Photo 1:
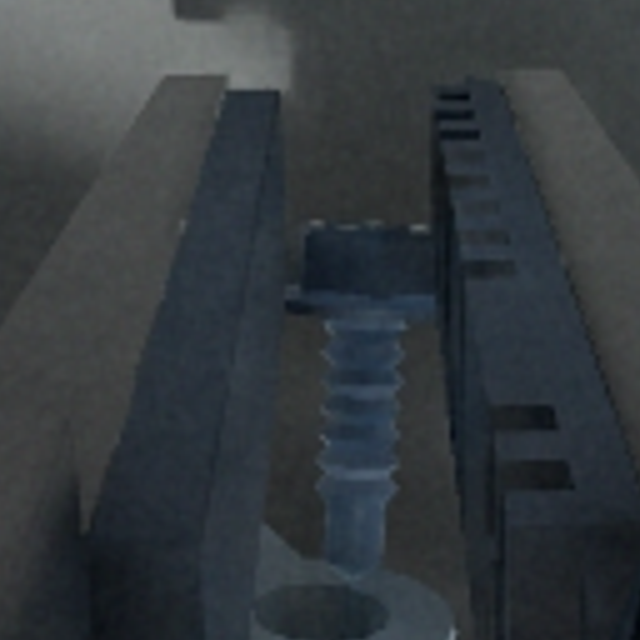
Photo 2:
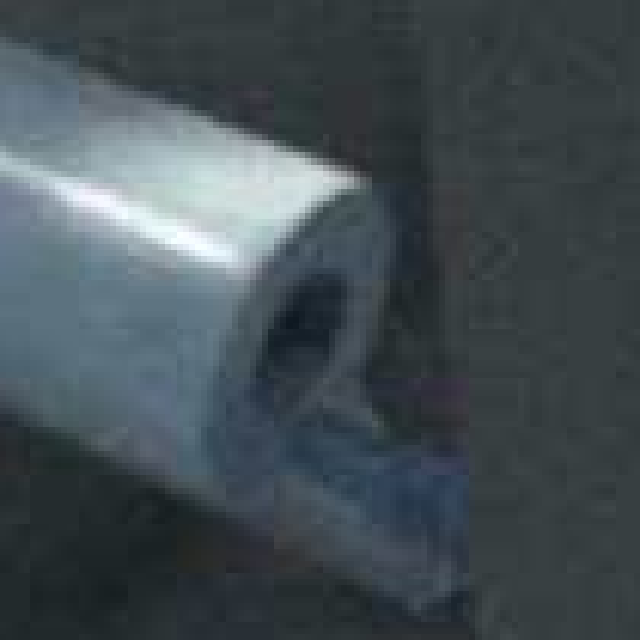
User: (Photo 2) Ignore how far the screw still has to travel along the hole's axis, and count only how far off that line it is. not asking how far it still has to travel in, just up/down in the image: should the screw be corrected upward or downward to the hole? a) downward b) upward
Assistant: b

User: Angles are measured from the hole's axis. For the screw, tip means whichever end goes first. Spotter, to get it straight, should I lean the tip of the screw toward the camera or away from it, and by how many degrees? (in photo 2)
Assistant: Away from the camera, 7°

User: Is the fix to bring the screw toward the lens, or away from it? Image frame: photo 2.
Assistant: Toward the lens, 1.8 mm.

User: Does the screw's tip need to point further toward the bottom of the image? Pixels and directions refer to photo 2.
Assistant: Yes
